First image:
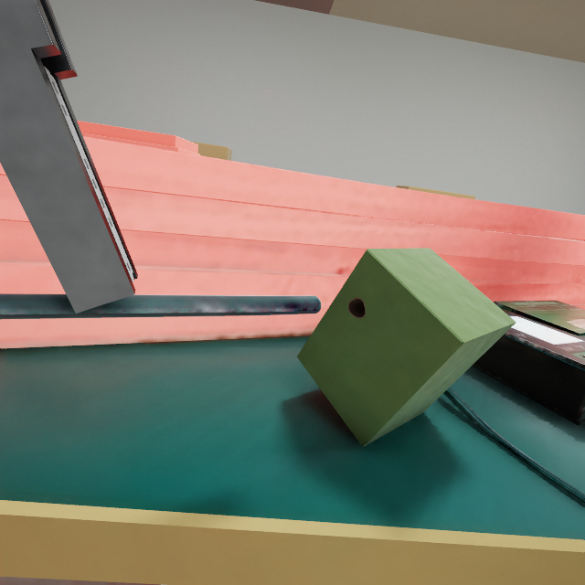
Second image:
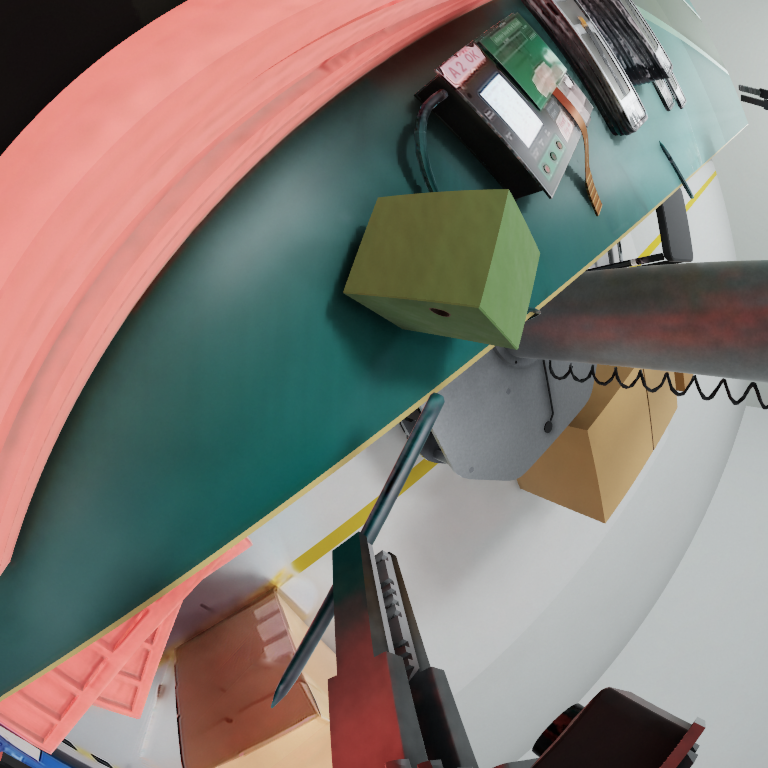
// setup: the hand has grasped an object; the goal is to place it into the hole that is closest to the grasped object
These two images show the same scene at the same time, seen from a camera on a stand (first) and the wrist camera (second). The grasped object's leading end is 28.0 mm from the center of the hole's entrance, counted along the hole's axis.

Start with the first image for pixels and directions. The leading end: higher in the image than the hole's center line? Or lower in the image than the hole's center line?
Higher
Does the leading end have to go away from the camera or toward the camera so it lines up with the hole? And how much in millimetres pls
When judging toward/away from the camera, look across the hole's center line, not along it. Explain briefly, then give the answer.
The first image: leading end at (317, 304), hole at (356, 308)
The second image: leading end at (439, 395), hole at (439, 312)
Let g be the gap along the axis, d the offset away from the first image's camera, and s the offset downward in the first image
s ≈ -3.4 mm
In the first image it looks 11.3 mm out along the axis: 0.62 g + 0.78 d + 0.01 s = 11.3
In the second image it looks 26.4 mm out along the axis: 0.97 g - 0.03 d + 0.26 s = 26.4
Solving: g = 27.9 mm, d = -7.6 mm
So: Away, 7.6 mm
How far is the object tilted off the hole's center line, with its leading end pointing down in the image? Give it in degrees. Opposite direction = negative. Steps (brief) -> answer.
Leading end at (317, 304)
50 mm back along its center line: (147, 305)
If it were straight, that would be at (161, 328)
The difference has a component of 26.8 px up in the image
At about 4.38 px/mm, that's 26.8 / 4.38 = 6.1 mm
Its back end leans asin(6.1 / 50) = 7° that way, so its leading end points down in the image
So: 7
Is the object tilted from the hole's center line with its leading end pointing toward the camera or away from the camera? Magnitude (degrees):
Toward, 10°
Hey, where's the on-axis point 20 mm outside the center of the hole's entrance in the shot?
(319, 315)
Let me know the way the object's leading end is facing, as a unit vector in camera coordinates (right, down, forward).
[0.84, 0.01, 0.54]
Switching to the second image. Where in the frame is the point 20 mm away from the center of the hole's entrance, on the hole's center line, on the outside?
(423, 366)
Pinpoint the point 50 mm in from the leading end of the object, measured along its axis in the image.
(372, 529)
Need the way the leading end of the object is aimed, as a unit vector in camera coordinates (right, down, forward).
[0.45, -0.88, 0.17]
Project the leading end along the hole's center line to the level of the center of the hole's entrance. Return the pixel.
(462, 317)
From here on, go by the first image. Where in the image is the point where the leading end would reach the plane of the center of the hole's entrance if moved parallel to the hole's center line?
(372, 296)
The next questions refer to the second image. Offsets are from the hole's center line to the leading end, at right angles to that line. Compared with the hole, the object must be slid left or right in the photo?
Left
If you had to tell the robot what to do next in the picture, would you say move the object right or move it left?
I'd say move it left.
